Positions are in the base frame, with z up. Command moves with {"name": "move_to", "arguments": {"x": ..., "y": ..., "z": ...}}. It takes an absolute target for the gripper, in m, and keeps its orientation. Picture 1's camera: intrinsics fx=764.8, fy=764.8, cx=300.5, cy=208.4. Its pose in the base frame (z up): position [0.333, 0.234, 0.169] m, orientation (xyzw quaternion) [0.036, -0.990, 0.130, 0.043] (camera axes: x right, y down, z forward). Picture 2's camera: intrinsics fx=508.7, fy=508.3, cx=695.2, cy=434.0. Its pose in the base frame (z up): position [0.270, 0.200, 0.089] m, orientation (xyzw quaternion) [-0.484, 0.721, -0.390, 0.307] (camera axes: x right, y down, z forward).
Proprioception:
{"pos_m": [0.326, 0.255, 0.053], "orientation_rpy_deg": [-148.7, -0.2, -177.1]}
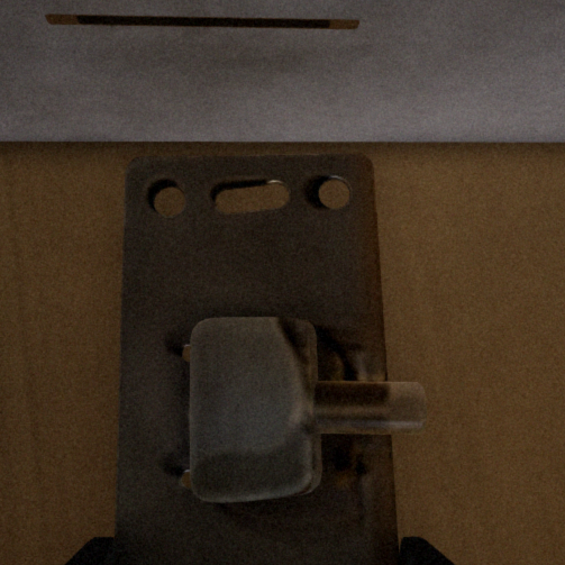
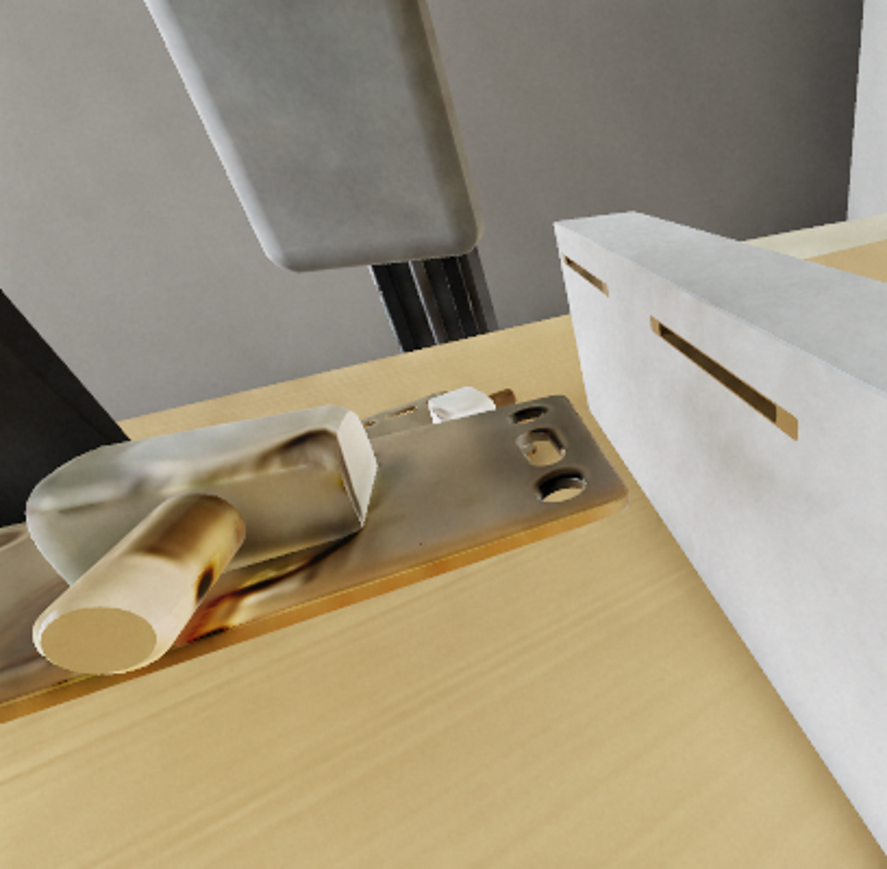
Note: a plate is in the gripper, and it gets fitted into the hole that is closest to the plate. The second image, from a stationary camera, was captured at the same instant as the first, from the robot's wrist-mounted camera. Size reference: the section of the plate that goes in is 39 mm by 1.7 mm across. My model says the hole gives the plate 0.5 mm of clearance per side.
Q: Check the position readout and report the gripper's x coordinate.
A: 0.326
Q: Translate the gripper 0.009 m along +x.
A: {"name": "move_to", "arguments": {"x": 0.335, "y": 0.255, "z": 0.053}}
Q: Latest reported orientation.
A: [-148.7, -0.2, -177.1]
